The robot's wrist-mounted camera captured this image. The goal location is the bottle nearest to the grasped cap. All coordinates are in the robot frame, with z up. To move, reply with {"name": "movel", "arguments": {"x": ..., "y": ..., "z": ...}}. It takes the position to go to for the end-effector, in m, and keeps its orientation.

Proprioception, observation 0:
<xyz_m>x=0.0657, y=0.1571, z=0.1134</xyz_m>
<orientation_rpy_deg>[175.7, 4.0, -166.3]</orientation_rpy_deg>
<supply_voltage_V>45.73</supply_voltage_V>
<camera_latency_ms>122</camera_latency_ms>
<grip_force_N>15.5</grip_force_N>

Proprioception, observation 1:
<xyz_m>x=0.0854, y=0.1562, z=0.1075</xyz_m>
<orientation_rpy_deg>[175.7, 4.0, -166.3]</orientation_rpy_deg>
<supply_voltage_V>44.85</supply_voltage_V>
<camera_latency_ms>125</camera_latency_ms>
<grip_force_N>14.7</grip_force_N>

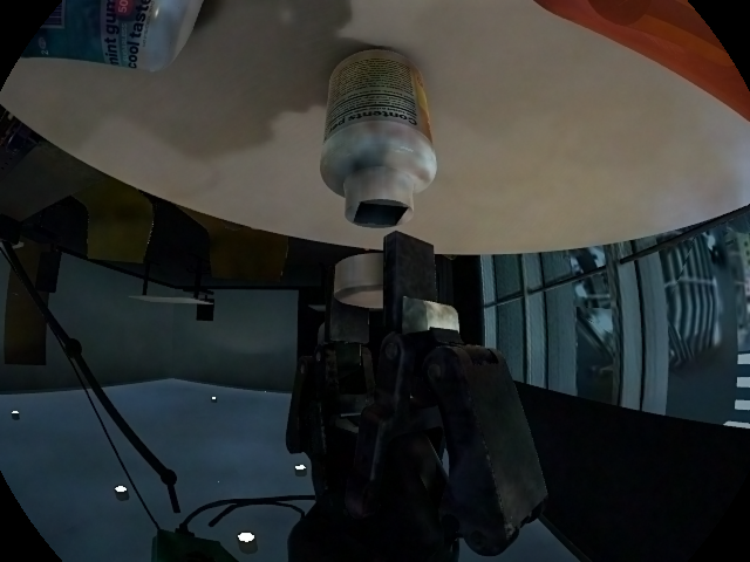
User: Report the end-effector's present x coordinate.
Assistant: 0.0854
